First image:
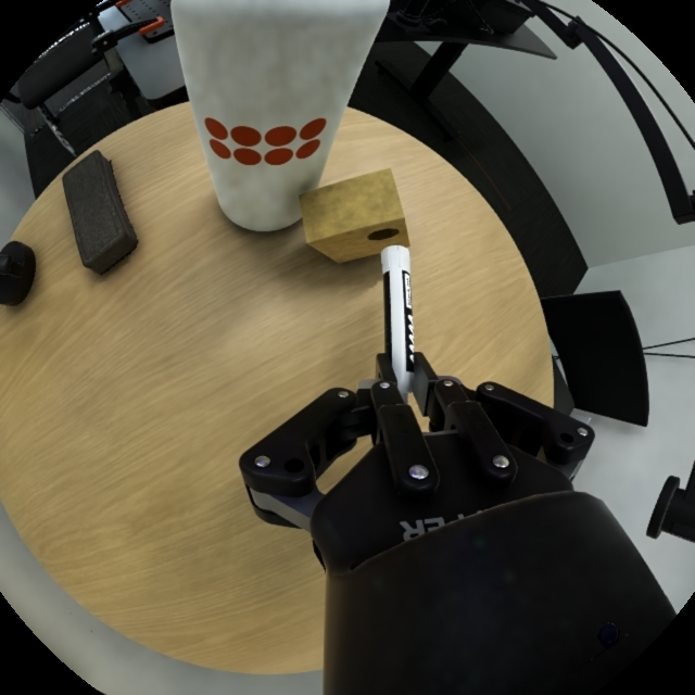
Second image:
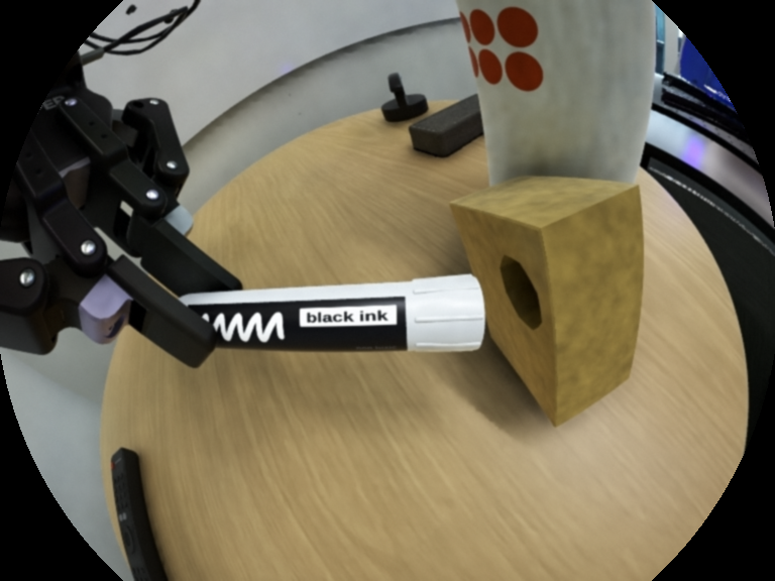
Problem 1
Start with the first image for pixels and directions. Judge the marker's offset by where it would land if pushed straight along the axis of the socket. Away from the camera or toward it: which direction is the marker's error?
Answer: Toward the camera.

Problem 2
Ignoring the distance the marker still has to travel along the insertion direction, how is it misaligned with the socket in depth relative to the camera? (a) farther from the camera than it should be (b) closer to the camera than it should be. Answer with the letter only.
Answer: b

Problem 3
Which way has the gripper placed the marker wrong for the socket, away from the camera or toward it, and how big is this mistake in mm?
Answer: Toward the camera, 4.3 mm.

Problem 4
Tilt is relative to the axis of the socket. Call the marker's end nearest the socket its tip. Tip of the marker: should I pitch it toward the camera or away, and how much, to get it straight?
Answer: Toward, 19°

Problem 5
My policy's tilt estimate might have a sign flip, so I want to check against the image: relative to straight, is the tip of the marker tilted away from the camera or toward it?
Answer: The tip is tilted away from the camera.

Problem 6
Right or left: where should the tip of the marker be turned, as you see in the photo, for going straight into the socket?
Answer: left

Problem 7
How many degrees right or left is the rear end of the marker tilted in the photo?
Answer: 8° left.

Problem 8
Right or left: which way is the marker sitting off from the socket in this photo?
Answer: right

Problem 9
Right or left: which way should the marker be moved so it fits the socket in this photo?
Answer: left

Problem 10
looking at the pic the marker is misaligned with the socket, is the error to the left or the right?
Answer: to the right
